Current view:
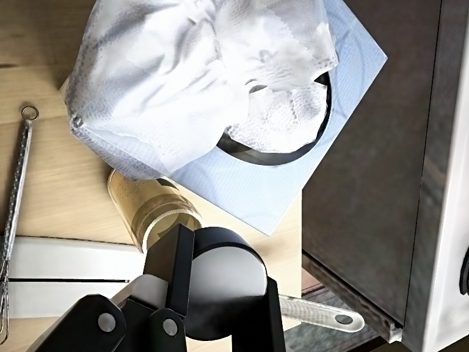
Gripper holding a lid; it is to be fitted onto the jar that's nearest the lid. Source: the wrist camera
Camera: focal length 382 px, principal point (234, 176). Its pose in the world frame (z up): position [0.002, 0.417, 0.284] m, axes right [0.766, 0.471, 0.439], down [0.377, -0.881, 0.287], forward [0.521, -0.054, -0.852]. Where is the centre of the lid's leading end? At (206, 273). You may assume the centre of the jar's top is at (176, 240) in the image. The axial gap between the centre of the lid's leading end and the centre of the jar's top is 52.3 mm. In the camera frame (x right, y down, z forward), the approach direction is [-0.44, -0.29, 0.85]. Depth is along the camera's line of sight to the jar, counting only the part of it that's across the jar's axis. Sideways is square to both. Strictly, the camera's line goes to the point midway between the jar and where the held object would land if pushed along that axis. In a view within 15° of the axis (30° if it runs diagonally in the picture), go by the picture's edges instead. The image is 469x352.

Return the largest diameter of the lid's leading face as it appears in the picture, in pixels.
103
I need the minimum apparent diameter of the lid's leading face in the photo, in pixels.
84
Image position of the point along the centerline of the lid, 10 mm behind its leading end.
(214, 285)
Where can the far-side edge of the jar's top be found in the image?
(192, 262)
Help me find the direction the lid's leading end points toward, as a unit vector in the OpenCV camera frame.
[-0.39, -0.24, 0.89]
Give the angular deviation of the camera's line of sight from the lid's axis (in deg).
34
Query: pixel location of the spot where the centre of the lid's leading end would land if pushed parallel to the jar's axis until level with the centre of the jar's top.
(169, 223)
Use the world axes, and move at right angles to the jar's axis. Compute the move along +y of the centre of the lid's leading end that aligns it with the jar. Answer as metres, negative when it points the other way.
-0.0074
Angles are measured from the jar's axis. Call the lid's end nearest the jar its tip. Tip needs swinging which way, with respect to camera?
Toward the camera.
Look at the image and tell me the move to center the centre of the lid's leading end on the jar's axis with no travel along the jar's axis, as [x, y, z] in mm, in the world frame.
[8.3, -7.4, 0.0]
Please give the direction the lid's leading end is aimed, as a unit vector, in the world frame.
[0.08, -0.02, -1.00]
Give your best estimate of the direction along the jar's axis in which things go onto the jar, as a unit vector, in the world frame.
[0.00, 0.00, -1.00]
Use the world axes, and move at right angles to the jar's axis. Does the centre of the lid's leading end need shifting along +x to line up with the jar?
Yes
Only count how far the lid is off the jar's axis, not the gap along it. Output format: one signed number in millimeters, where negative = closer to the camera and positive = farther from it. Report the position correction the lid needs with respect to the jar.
10.9
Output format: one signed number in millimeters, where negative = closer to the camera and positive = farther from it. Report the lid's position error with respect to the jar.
-10.9
